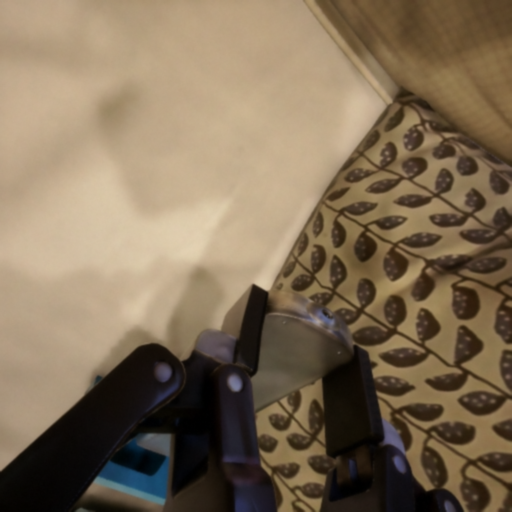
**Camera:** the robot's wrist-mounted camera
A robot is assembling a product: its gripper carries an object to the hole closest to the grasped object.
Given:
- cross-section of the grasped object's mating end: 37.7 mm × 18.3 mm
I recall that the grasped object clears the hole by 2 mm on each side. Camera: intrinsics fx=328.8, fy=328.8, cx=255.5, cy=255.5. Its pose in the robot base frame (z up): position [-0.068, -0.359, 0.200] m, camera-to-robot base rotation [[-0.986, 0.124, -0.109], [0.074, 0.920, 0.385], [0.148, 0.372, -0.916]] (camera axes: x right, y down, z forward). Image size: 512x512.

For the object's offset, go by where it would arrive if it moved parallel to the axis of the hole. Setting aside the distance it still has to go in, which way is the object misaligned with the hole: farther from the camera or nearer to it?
Farther
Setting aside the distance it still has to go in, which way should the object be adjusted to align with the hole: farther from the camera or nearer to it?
Nearer
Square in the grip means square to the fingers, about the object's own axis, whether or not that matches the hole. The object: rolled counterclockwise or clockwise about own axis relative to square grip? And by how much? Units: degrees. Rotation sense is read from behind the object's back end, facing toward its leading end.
Counterclockwise, 2.6 deg
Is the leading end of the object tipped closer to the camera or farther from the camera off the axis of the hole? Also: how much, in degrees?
Farther, 8.3 deg
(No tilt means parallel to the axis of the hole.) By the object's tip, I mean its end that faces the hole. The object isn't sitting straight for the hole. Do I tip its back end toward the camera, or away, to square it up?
Away
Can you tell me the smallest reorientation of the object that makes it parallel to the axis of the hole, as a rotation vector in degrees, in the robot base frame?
[-10, 2, -11]
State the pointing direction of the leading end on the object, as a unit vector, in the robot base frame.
[0.56, 0.73, -0.38]
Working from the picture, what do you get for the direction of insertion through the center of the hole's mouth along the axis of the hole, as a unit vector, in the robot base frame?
[0.67, 0.54, -0.52]
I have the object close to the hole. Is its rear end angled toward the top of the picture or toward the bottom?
Top
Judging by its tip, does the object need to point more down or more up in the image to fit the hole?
up
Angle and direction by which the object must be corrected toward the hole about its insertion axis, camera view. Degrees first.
1.6° counterclockwise
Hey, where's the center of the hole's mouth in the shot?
[138, 449]
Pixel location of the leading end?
[153, 443]
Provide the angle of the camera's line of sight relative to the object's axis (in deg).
24.0 deg
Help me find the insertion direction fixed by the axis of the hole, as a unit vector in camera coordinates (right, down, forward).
[-0.69, 0.39, 0.61]
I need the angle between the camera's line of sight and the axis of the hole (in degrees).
26.9 deg
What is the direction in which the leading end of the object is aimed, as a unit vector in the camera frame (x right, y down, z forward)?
[-0.56, 0.60, 0.57]
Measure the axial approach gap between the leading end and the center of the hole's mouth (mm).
2 mm
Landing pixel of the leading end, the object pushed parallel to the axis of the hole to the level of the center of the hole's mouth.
[152, 443]
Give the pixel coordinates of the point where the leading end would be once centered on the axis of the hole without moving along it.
[140, 449]
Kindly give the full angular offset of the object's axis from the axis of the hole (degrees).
14.8 deg
